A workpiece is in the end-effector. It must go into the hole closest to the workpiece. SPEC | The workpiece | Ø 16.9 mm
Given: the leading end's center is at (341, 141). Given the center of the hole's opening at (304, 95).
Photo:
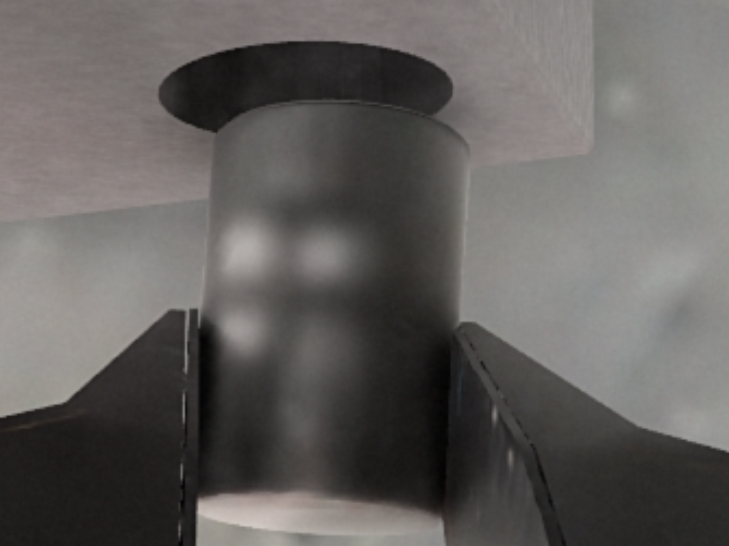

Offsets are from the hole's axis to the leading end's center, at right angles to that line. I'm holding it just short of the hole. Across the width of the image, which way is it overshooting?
To the right.

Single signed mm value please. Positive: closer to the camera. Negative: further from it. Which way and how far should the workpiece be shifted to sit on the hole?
6

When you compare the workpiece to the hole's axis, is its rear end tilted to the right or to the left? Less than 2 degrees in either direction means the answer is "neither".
left

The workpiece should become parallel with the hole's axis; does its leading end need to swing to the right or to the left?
left
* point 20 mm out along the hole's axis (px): (303, 406)
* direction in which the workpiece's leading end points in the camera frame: [0.08, -0.99, 0.08]
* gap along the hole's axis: 1 mm
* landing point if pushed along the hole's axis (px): (341, 123)
